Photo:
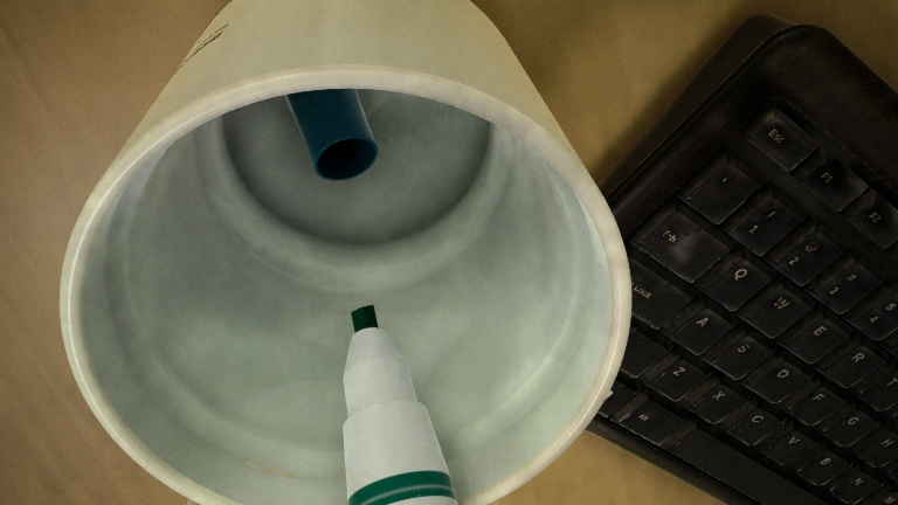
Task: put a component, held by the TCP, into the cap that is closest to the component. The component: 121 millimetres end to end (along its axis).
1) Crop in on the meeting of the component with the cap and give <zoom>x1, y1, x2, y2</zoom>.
<zoom>200, 115, 590, 505</zoom>
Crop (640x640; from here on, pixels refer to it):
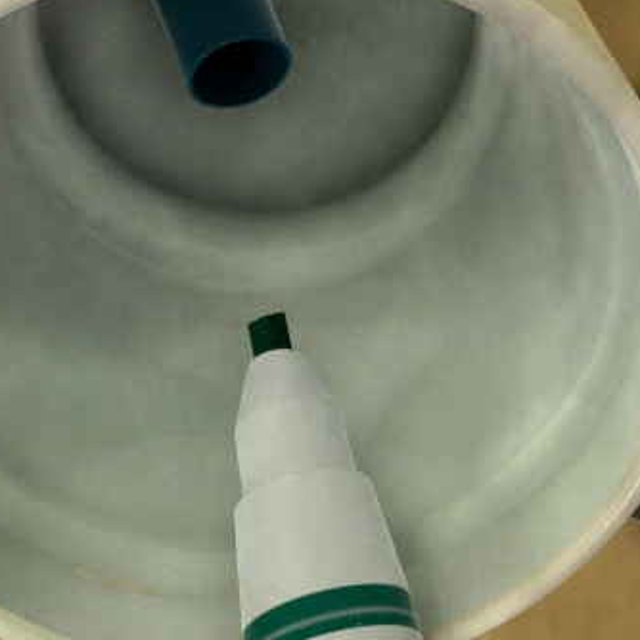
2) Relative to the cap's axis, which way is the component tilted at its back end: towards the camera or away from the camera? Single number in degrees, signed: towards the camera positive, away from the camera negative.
4
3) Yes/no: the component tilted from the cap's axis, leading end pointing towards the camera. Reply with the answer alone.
no
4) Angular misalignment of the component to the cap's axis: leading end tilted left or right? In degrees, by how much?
7° right
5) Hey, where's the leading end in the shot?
(268, 311)
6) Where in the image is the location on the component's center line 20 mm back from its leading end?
(299, 463)
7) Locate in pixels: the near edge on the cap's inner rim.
(229, 43)
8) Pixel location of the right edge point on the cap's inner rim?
(286, 56)
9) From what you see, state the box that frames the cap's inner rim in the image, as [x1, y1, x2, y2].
[192, 39, 286, 105]
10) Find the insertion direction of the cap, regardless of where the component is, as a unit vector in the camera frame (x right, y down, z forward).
[-0.35, -0.80, 0.48]
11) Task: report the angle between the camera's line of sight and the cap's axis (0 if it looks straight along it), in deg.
52
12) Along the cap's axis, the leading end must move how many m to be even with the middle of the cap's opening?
0.0346 m
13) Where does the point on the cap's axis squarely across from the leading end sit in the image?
(323, 289)
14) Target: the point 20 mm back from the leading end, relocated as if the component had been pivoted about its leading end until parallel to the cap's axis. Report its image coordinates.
(322, 461)
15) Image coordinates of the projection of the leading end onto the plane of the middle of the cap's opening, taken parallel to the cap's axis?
(189, 91)
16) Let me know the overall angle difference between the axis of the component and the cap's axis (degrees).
8
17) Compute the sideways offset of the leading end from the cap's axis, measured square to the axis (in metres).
0.0071
